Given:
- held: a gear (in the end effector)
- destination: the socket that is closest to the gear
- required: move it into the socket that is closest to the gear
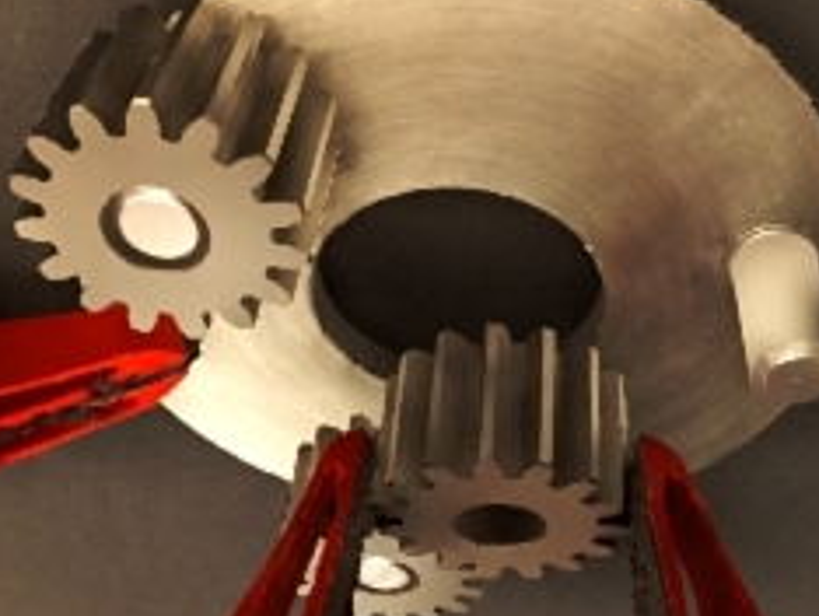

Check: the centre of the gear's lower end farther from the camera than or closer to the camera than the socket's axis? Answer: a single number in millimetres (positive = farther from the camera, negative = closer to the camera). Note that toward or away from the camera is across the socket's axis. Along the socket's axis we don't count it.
14.1

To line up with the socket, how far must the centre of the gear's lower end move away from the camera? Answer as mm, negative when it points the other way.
-14.1

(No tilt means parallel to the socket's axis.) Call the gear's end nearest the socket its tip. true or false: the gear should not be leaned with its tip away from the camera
false

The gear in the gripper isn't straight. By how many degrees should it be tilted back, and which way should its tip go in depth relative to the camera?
4.3°, tip away from the camera

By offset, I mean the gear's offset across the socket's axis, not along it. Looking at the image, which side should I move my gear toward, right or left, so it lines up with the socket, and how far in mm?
Left, 9.6 mm

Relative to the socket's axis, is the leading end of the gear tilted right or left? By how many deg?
0.3 deg right

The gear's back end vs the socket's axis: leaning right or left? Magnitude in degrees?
0.3 deg left

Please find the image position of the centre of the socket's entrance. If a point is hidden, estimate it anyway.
(457,303)

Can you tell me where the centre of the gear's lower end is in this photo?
(506,397)

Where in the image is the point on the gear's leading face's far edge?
(500,459)

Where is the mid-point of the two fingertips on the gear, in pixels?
(505,436)

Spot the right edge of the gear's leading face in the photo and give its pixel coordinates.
(625,405)

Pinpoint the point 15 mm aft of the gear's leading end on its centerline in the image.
(503,470)

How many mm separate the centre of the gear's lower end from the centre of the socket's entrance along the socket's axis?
8.6 mm

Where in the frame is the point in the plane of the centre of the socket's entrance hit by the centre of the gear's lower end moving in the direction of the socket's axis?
(508,360)
